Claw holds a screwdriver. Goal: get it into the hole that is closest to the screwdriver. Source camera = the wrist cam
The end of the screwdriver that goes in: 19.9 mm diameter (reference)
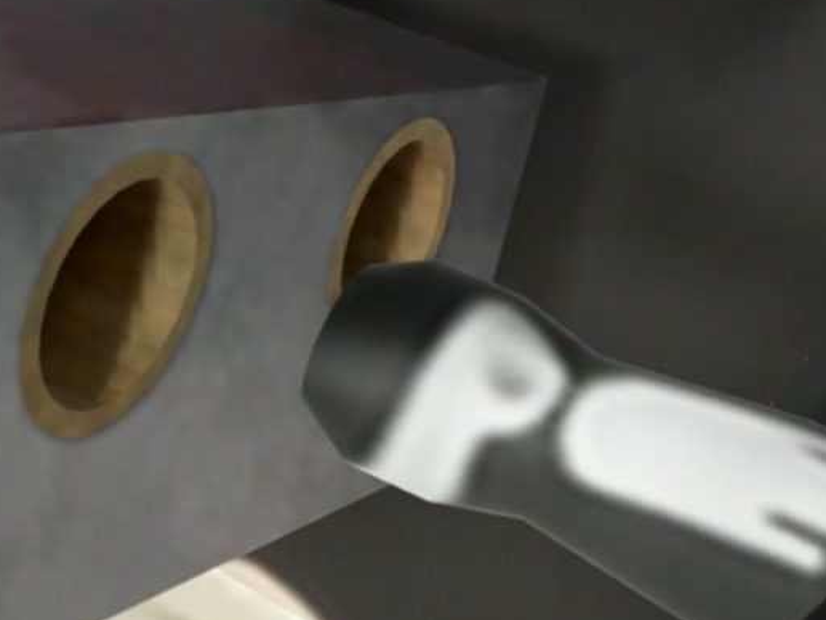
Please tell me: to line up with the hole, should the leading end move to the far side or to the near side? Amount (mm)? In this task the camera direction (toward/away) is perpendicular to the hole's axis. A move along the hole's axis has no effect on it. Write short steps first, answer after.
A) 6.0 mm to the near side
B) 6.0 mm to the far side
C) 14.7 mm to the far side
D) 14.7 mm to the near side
Leading end at (339, 335), hole at (121, 295)
Gap along the axis ≈ 18.4 mm
Pushed straight in, it lands at (169, 268)
Its miss has a component of 33.5 px to the far side
Scale that way ≈ 5.57 px/mm
Offset = 33.5 / 5.57 = 6.0 mm
So: A
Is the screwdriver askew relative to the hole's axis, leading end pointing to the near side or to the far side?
Near side
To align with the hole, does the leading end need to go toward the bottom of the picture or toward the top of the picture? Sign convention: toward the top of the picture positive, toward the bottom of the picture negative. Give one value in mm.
-3.9
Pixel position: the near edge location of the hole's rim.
(57, 271)
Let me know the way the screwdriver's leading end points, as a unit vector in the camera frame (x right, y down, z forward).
[-0.91, -0.40, 0.11]
